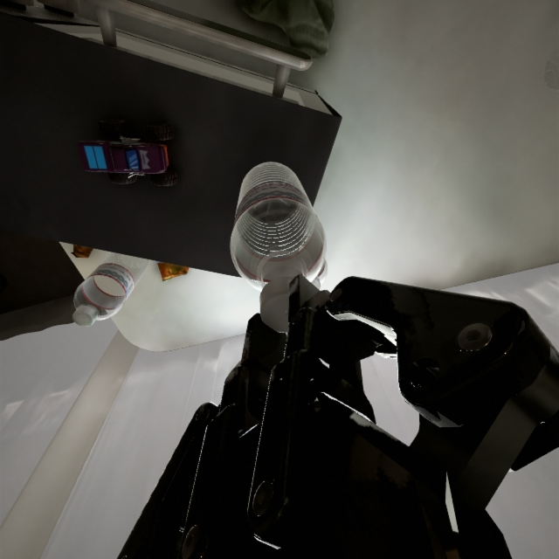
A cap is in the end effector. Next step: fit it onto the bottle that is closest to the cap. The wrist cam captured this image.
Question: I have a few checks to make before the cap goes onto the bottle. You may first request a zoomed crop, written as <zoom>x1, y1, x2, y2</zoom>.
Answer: <zoom>210, 230, 340, 360</zoom>
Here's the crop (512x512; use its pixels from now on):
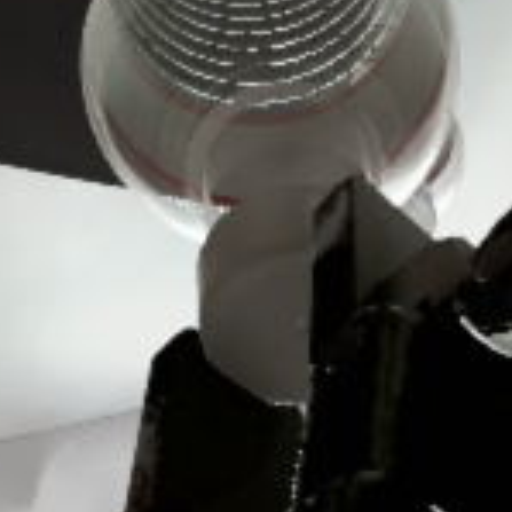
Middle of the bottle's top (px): (285, 174)
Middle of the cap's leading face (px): (296, 272)
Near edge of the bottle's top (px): (274, 84)
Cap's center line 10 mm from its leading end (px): (301, 315)
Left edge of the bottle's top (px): (187, 186)
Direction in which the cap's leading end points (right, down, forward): [-0.05, -0.50, 0.87]
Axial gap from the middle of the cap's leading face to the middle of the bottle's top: 14.9 mm
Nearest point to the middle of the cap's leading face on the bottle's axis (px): (292, 228)
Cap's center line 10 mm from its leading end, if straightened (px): (302, 315)
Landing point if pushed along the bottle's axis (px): (289, 215)

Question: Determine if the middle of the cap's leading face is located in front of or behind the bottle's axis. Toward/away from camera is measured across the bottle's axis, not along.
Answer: Behind

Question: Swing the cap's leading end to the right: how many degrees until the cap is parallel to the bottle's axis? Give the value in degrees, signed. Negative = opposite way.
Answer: 0
